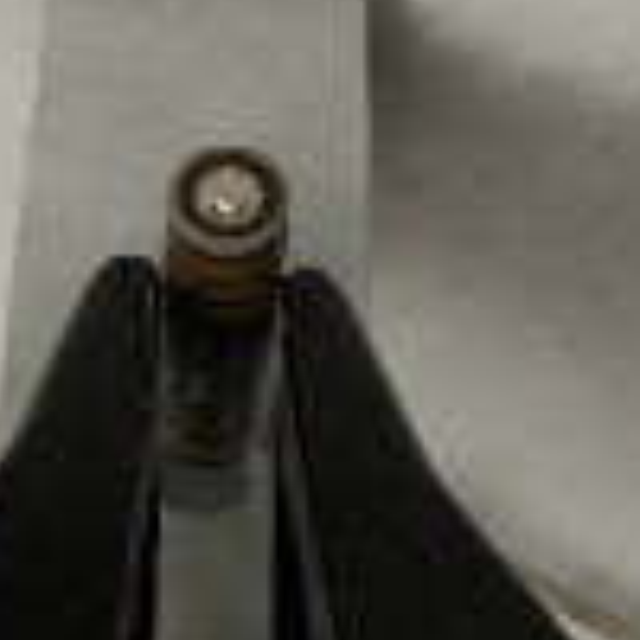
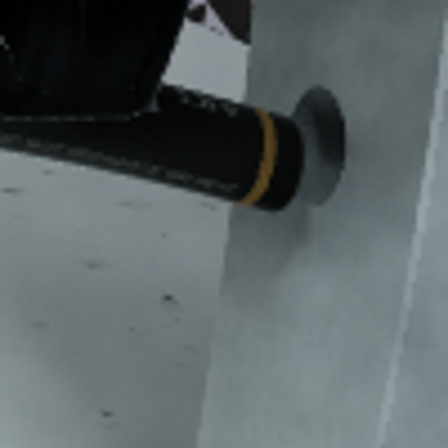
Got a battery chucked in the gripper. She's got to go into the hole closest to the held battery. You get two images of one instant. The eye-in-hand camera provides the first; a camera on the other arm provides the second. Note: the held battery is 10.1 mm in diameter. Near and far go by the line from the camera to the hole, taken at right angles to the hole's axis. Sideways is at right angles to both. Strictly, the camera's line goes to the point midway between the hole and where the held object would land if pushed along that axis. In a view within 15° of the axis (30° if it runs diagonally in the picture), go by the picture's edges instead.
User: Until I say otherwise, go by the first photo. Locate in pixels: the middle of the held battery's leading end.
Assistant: [209, 428]
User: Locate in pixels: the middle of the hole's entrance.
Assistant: [198, 461]
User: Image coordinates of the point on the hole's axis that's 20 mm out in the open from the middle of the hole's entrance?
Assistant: [203, 351]
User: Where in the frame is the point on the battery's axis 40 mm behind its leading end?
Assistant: [227, 212]
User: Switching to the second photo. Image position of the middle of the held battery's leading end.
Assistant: [288, 167]
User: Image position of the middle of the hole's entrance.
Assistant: [315, 146]
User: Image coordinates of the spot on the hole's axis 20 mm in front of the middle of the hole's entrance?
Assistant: [114, 112]
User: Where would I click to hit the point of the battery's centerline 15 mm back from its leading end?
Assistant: [141, 129]
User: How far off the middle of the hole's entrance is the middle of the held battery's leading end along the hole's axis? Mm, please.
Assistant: 2.0 mm
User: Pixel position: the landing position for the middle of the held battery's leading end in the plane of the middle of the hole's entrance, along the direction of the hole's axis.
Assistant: [307, 170]
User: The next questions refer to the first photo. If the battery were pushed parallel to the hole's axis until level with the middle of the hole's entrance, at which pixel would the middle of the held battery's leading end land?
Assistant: [208, 438]
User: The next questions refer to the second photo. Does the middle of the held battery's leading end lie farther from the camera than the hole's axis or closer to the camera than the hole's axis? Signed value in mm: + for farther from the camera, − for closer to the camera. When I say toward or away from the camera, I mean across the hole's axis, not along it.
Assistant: 1.2
